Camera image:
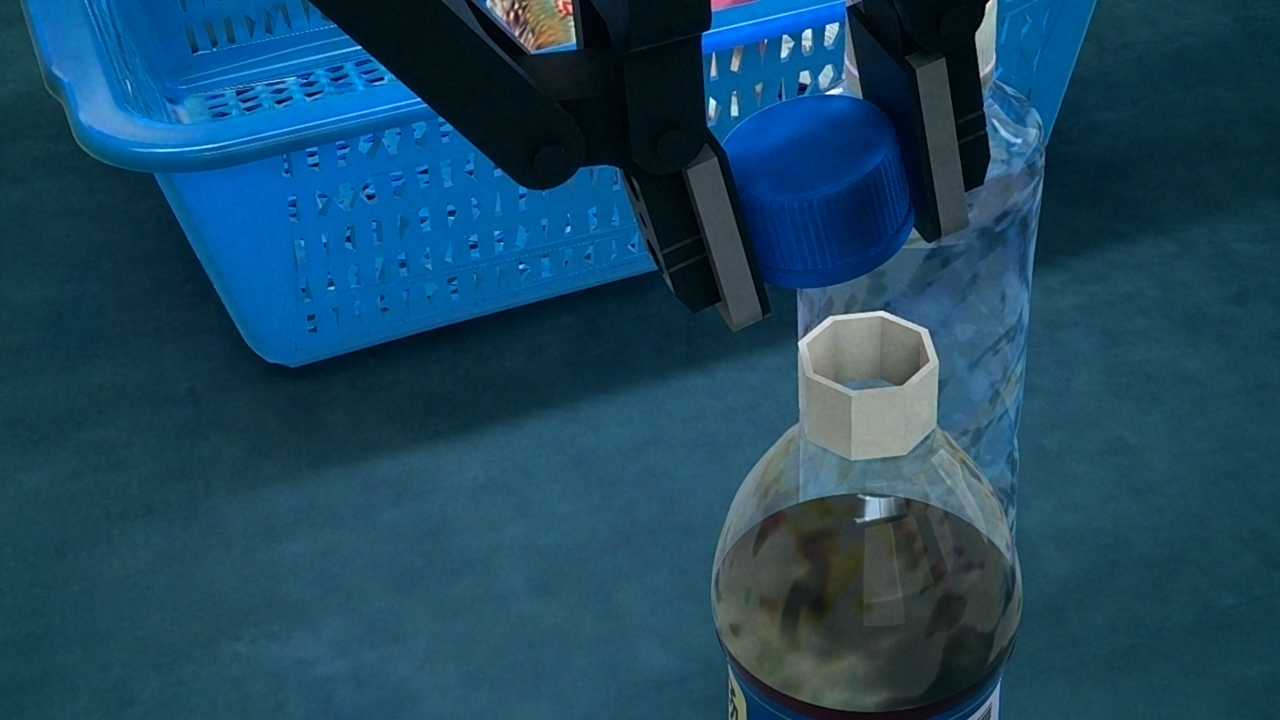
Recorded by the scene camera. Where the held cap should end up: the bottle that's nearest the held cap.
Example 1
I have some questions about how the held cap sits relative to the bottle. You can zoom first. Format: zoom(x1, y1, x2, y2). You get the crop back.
zoom(620, 140, 1020, 540)
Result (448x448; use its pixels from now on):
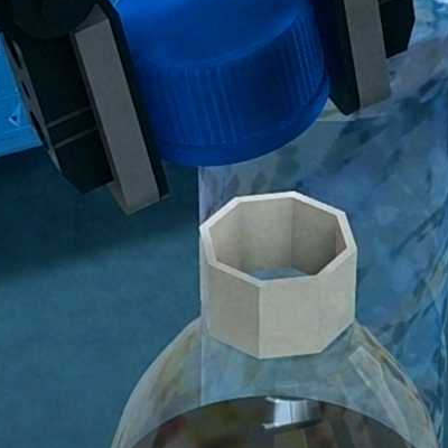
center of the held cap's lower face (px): (227, 100)
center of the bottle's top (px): (276, 237)
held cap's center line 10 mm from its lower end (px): (215, 47)
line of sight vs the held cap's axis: 53 degrees
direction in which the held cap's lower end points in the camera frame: [0.25, 0.73, 0.63]
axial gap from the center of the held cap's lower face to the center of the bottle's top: 28.8 mm
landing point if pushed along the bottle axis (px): (229, 252)
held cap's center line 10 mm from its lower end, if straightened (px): (227, 43)
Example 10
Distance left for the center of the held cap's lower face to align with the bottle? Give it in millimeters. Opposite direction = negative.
-7.5
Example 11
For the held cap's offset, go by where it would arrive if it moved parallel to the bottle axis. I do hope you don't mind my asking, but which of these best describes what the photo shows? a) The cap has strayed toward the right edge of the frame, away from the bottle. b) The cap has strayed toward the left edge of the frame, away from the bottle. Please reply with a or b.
b
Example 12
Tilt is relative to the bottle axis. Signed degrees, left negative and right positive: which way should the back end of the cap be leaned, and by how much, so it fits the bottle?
+10°
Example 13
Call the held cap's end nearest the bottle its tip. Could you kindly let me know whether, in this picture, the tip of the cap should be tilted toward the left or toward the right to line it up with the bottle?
The tip should be tilted toward the left.
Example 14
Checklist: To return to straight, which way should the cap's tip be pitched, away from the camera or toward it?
The tip should be pitched 4° toward the camera.
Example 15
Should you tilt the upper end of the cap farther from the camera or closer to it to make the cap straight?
farther
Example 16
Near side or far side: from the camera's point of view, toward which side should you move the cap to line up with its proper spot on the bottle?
Far side
